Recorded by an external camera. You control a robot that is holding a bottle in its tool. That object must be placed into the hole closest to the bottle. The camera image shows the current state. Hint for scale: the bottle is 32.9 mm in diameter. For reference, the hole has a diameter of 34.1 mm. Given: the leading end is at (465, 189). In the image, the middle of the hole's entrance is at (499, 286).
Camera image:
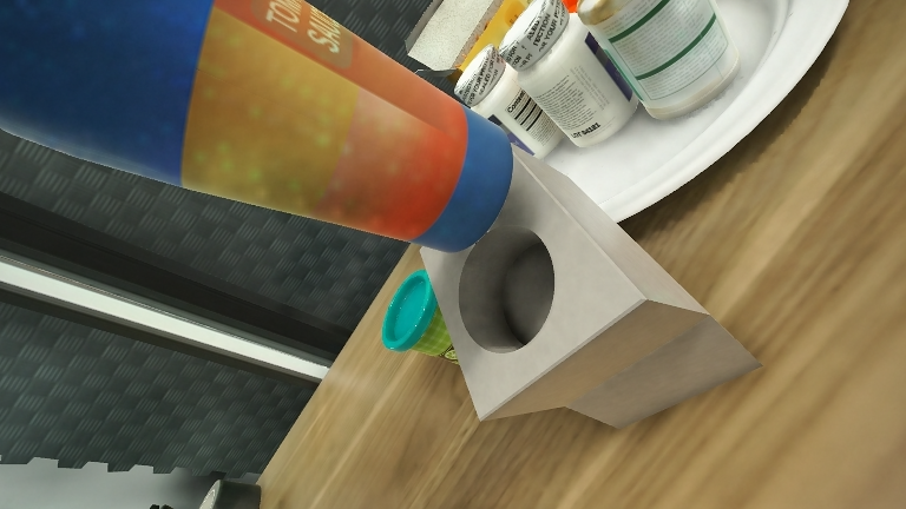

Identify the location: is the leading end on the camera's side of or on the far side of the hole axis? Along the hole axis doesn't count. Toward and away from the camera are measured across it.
far side
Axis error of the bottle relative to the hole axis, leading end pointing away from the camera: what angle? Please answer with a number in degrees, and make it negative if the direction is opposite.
+1
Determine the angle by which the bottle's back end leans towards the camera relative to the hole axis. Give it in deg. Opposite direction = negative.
+1
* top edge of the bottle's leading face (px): (485, 125)
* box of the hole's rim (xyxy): [458, 224, 554, 353]
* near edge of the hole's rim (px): (550, 310)
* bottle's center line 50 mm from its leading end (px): (218, 85)
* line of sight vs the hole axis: 44 degrees
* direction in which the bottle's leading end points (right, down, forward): [0.77, 0.19, 0.60]
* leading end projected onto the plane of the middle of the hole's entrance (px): (505, 206)
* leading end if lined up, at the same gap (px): (455, 278)
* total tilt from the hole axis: 1 degree
